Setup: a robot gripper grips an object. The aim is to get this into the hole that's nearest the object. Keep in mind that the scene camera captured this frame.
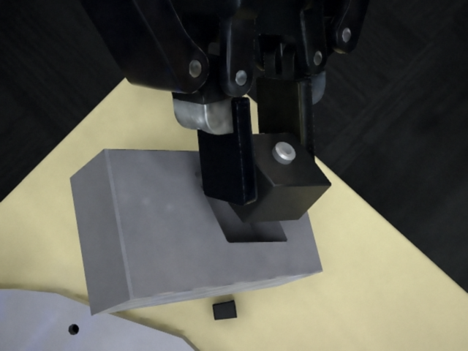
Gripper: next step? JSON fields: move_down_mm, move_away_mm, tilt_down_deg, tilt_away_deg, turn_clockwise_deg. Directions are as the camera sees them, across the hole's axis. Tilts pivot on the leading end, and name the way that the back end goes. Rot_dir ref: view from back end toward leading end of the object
{"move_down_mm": 1.8, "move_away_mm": -1.2, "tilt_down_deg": 16, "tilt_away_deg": 2, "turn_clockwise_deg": 0}
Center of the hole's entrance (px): (242, 207)
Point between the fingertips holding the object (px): (260, 185)
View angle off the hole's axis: 42 degrees
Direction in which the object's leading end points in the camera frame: [-0.42, 0.56, 0.71]
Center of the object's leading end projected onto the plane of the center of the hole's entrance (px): (242, 202)
